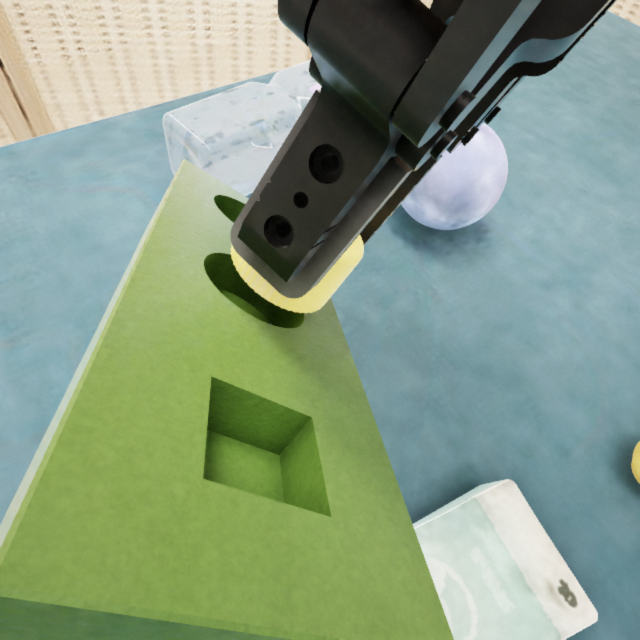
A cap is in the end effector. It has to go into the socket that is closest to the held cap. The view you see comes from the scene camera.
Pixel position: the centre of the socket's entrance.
[256, 289]
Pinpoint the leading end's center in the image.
[280, 272]
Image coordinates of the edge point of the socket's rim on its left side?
[207, 255]
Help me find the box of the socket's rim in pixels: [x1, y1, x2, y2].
[203, 252, 304, 328]
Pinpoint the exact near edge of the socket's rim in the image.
[241, 309]
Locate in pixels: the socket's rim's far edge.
[268, 273]
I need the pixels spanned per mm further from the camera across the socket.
1.4
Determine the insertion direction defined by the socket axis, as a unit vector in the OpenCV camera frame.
[-0.57, 0.74, 0.36]
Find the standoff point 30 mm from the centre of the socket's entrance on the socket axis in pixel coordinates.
[320, 195]
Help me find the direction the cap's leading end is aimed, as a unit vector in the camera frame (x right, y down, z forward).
[-0.55, 0.63, 0.55]
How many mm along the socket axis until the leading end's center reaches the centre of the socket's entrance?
6 mm
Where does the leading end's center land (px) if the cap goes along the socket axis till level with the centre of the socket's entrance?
[268, 289]
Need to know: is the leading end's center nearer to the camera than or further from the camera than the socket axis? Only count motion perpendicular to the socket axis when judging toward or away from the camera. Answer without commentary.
further
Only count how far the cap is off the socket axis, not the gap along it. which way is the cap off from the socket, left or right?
right
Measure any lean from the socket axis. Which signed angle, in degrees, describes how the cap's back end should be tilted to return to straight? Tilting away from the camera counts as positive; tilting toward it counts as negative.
+12.3°
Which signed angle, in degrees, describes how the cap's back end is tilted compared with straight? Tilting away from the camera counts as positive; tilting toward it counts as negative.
-12.3°
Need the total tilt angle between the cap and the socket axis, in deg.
12.3
